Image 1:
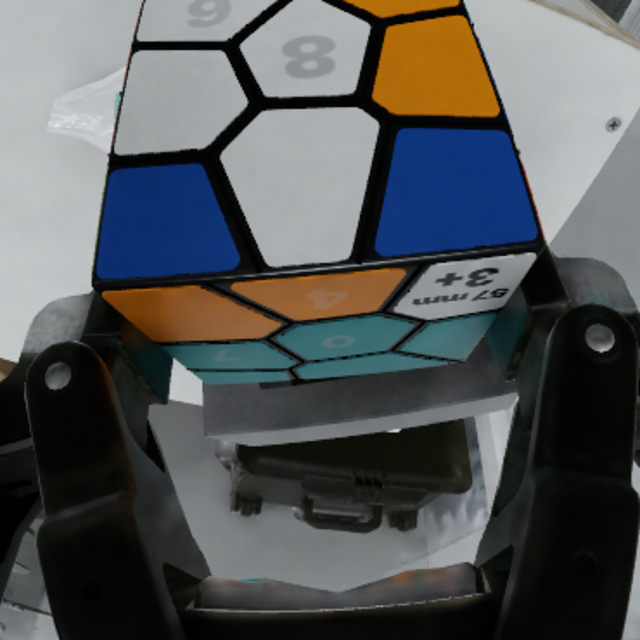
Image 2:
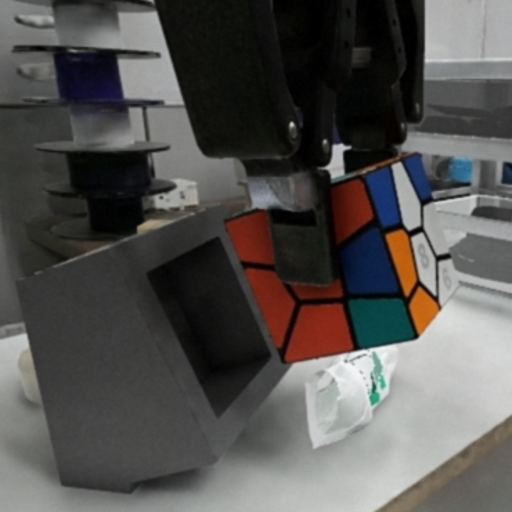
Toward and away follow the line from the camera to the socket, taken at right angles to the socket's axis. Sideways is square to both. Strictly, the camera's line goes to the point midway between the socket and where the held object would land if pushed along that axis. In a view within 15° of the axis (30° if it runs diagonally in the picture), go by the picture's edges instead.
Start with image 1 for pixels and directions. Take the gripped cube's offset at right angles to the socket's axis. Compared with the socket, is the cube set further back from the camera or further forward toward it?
Further forward
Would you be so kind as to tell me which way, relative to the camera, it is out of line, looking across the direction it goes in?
Toward the camera
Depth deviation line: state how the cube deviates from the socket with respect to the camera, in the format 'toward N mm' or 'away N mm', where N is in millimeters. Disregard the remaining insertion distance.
toward 10.1 mm
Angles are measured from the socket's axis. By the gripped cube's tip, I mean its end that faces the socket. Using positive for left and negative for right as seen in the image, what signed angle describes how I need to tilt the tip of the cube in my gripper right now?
-9.9°
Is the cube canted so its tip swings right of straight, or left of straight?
Left
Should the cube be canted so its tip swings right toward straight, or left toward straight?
Right
